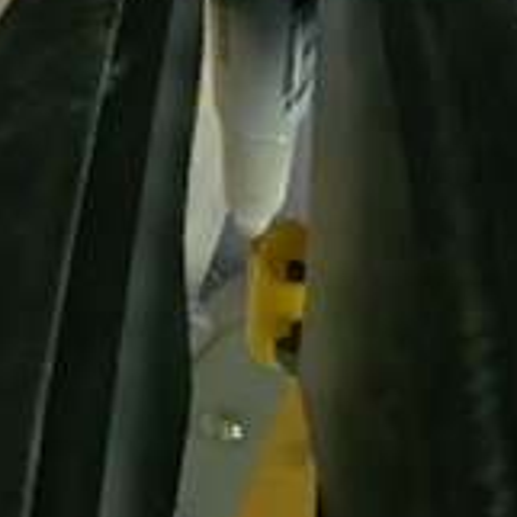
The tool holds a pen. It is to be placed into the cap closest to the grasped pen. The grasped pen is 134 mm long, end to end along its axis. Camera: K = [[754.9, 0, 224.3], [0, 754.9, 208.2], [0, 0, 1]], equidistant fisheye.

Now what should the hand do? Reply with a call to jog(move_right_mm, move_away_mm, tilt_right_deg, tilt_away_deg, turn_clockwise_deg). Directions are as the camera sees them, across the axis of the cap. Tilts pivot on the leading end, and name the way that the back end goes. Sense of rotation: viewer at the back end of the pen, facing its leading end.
jog(6.3, -1.4, 0, 0, 0)
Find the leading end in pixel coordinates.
(251,236)
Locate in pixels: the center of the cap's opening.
(293,252)
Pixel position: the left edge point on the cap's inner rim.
(261,248)
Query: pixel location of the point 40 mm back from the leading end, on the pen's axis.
(262,60)
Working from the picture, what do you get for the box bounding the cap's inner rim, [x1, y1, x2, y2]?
[261, 222, 325, 282]
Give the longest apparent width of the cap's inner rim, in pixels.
65 px
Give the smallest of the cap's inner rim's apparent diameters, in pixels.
60 px
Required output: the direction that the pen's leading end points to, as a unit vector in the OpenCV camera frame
[0.00, 0.46, 0.89]
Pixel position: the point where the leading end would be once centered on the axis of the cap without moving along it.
(294,250)
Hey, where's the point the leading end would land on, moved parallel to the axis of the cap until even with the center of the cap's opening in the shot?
(250,239)
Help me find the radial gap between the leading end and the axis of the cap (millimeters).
6.4 mm
